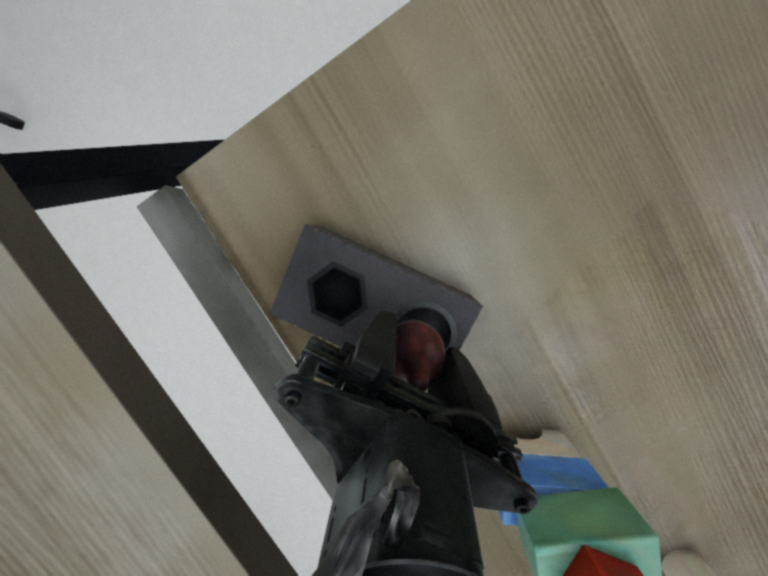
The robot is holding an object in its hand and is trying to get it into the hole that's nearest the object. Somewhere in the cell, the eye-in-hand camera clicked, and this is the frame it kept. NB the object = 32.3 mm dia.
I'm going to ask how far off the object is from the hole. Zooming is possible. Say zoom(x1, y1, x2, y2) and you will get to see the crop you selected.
zoom(350, 280, 480, 410)
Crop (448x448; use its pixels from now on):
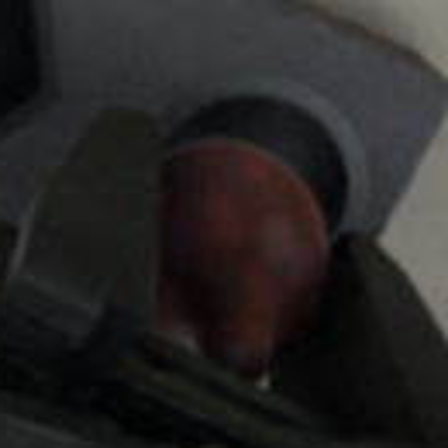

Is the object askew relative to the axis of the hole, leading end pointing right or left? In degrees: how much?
Left, 3°

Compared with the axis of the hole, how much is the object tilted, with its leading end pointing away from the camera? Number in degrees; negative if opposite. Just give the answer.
-8

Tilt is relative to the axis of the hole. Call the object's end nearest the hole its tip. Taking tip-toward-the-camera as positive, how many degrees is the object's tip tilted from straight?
8 degrees

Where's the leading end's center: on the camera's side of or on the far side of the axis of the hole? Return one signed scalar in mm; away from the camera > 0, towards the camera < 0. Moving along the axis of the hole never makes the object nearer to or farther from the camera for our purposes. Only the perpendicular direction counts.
-2.9

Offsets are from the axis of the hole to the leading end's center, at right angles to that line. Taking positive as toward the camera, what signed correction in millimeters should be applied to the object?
-2.9 mm

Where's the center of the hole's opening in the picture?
(251, 187)

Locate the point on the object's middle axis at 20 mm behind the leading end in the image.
(224, 286)

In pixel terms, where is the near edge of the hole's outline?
(244, 95)

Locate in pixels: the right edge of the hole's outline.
(348, 181)

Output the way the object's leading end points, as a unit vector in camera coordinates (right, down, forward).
[0.02, -0.30, 0.95]

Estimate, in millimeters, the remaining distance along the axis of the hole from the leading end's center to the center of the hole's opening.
23.6 mm

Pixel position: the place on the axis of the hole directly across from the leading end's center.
(258, 234)

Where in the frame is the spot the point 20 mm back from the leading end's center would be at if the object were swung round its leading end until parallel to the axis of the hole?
(215, 268)

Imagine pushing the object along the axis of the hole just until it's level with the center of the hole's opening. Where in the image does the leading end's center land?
(213, 174)
